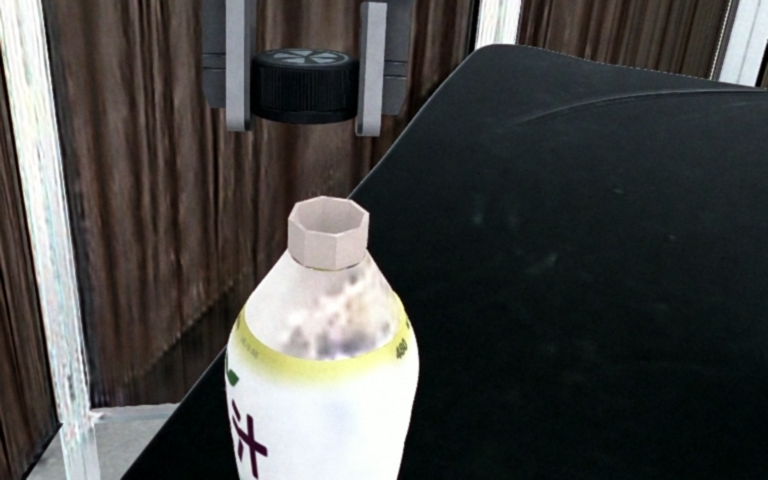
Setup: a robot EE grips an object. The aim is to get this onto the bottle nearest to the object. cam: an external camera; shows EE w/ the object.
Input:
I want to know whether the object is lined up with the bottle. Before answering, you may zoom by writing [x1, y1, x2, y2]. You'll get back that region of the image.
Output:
[120, 0, 440, 320]
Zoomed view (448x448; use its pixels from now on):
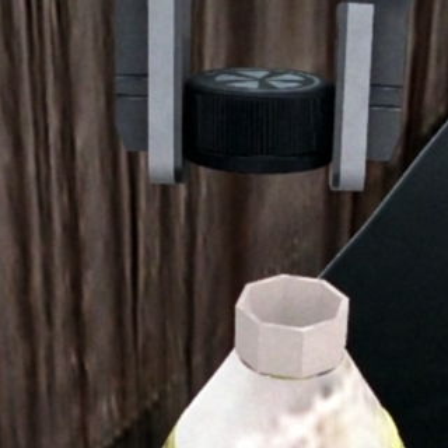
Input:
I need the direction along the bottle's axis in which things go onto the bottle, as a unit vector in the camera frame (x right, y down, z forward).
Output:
[-0.06, 0.85, 0.52]
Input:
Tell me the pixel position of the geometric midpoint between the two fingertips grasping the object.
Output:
(259, 150)
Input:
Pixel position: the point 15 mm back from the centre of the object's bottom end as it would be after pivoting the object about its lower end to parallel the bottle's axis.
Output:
(260, 88)
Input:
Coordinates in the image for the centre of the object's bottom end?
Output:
(259, 155)
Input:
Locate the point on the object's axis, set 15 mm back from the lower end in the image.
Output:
(260, 85)
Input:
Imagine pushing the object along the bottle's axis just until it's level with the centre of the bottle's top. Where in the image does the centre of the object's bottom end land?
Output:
(256, 299)
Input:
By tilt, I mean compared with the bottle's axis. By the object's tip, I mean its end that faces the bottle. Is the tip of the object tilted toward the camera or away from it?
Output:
toward
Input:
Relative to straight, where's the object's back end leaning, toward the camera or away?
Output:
It's leaning away from the camera.
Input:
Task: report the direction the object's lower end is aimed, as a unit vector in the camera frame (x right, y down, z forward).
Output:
[-0.04, 0.93, 0.37]
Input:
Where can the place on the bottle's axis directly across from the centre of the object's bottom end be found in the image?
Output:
(298, 157)
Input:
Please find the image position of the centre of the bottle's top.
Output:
(293, 301)
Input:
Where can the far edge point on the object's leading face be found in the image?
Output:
(261, 138)
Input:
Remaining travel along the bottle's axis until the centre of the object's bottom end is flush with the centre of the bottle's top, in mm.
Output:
35.2 mm
